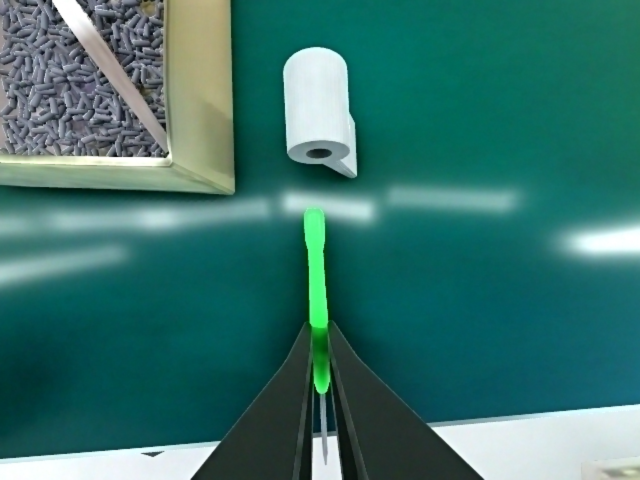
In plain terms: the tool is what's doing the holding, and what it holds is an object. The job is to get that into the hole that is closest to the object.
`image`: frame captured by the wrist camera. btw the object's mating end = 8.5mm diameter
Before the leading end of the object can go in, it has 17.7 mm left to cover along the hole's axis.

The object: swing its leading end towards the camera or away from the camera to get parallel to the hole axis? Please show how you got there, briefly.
Leading end at [313, 208]
50 mm back along its center line: [318, 317]
If it were straight, that would be at [318, 324]
The difference has a component of 6.1 px away from the camera
At about 0.88 px/mm, that's 6.1 / 0.88 = 6.9 mm
Its rear end leans asin(6.9 / 50) = 8° that way, so its leading end points towards the camera
=> away
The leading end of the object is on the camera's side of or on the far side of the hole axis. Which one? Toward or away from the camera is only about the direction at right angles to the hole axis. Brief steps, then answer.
Leading end at [313, 208], hole at [318, 153]
Gap along the axis ≈ 17.7 mm
Pushed straight in, it lands at [311, 166]
Its miss has a component of 12.3 px away from the camera
Scale that way ≈ 0.88 px/mm
Offset = 12.3 / 0.88 = 14.0 mm
=> far side
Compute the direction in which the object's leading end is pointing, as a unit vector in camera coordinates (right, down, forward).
[-0.04, -0.99, -0.16]
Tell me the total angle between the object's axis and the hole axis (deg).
8
